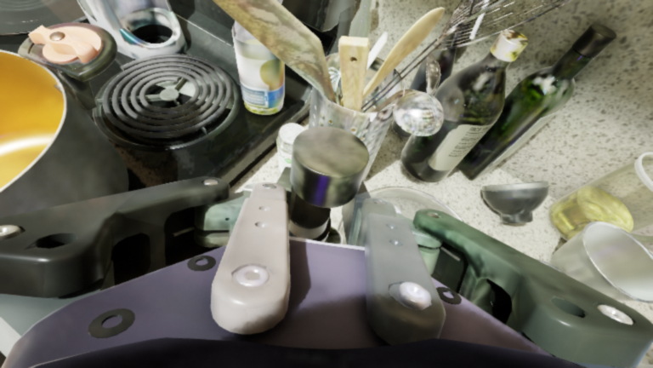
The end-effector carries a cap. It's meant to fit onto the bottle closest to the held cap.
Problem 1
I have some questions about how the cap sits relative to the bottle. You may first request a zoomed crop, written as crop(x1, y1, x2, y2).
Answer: crop(240, 100, 410, 270)
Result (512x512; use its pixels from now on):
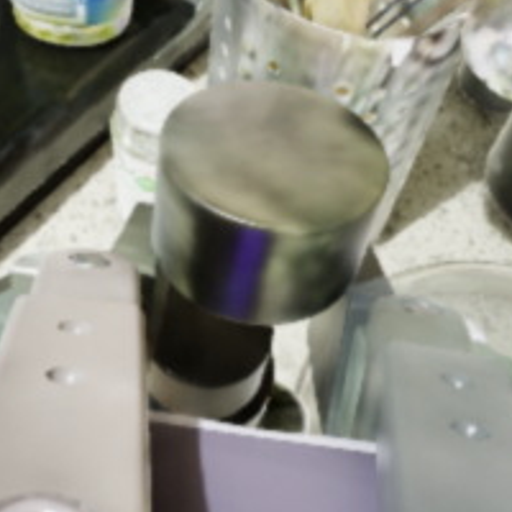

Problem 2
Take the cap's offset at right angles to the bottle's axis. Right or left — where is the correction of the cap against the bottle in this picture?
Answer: Left

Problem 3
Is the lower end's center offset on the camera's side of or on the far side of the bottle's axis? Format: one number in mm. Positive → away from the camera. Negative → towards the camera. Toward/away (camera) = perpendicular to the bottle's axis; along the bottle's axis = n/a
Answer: -5

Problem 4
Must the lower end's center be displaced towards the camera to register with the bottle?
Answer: no

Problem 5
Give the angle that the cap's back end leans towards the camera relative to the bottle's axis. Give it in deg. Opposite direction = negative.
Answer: -12

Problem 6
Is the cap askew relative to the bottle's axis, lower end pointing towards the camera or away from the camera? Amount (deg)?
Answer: towards, 12°
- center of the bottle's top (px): (208, 325)
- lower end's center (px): (255, 248)
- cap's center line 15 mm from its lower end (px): (271, 170)
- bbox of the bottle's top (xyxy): [142, 269, 273, 386]
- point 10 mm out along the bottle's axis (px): (213, 299)
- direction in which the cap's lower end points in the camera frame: [-0.15, 0.68, 0.72]
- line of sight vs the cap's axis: 45°
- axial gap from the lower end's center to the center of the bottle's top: 37 mm
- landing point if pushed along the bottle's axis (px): (230, 354)
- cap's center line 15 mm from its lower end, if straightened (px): (269, 187)
